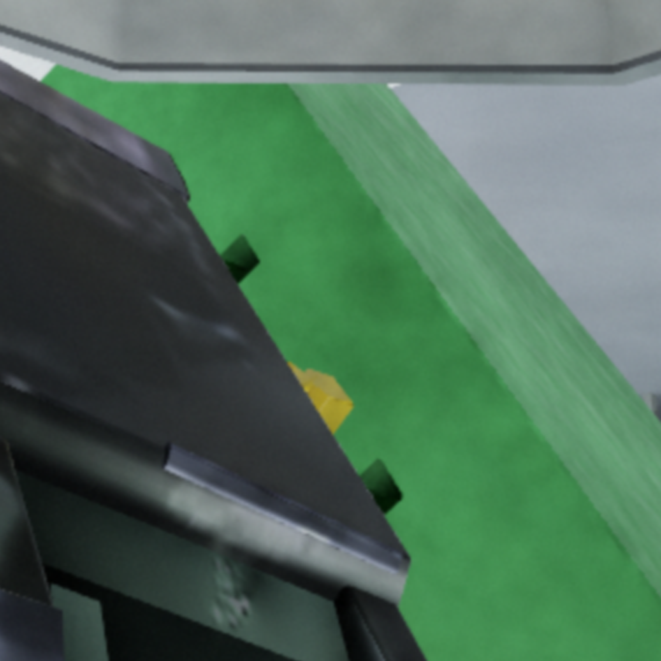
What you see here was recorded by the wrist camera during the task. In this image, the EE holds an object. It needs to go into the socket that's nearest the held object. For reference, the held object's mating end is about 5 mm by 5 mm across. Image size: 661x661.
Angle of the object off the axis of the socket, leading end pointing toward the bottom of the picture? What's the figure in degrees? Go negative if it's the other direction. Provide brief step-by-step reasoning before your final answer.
Leading end at (332, 406)
10 mm back along its center line: (278, 389)
If it were straight, that would be at (286, 391)
The difference has a component of 0.6 px toward the top of the picture
At about 9.21 px/mm, that's 0.6 / 9.21 = 0.1 mm
Its back end leans asin(0.1 / 10) = 1° that way, so its leading end points toward the bottom of the picture
So: 1
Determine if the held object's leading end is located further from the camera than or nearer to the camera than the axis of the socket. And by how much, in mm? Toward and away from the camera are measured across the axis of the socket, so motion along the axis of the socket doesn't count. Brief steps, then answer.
Leading end at (332, 406), socket at (376, 491)
Gap along the axis ≈ 15.4 mm
Pushed straight in, it lands at (397, 427)
Its miss has a component of 11.3 px nearer to the camera
Scale that way ≈ 7.1 px/mm
Offset = 11.3 / 7.1 = 1.6 mm
So: nearer, 1.6 mm
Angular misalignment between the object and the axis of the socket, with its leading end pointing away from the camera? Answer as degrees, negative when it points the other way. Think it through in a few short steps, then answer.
If it were straight, the object would be seen about 33° from end-on
It's seen about 40° from end-on
Its back end leans 40 - 33 = 7° further from the camera, so its leading end points nearer to the camera
So: -7
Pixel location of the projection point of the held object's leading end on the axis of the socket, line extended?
(308, 473)
